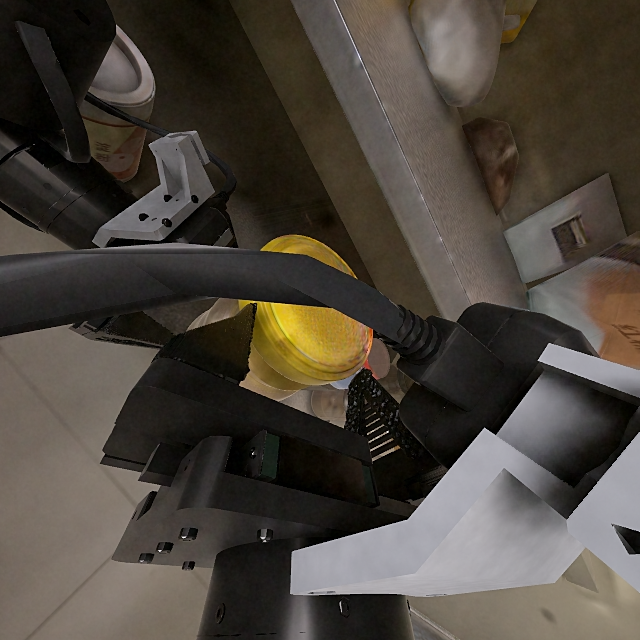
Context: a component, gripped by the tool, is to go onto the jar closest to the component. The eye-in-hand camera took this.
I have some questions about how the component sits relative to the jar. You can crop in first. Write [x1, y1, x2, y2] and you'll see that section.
[160, 180, 410, 430]
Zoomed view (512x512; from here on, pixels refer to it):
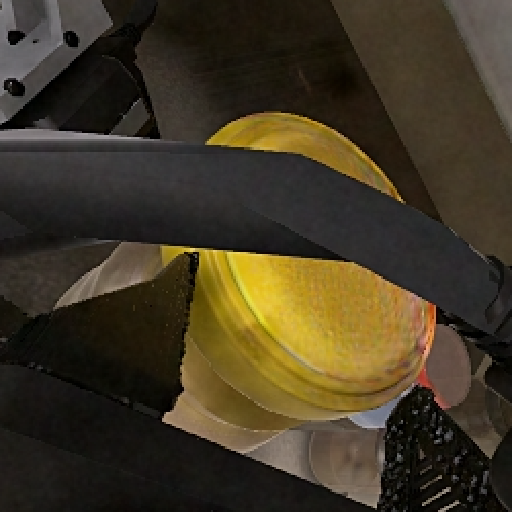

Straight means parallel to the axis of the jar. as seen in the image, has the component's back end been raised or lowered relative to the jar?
it's been raised.

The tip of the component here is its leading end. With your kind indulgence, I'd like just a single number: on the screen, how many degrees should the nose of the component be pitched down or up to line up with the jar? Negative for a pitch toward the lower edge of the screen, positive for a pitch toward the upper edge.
+5°

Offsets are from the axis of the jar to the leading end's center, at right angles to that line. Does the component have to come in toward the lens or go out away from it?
out

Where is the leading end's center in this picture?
(306, 268)

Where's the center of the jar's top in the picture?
(274, 305)

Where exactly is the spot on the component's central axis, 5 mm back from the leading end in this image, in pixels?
(314, 263)

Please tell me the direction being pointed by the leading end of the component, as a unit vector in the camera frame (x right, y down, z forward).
[-0.63, 0.32, 0.70]

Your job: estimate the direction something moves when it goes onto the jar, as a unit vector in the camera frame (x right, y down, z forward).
[-0.66, 0.24, 0.71]

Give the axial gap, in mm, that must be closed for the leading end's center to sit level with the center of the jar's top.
35.0 mm

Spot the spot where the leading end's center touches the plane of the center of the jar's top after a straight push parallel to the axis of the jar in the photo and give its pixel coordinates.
(257, 289)

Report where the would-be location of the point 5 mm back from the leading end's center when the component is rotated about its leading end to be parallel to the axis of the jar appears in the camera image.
(314, 264)

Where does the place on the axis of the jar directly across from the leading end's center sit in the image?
(324, 287)
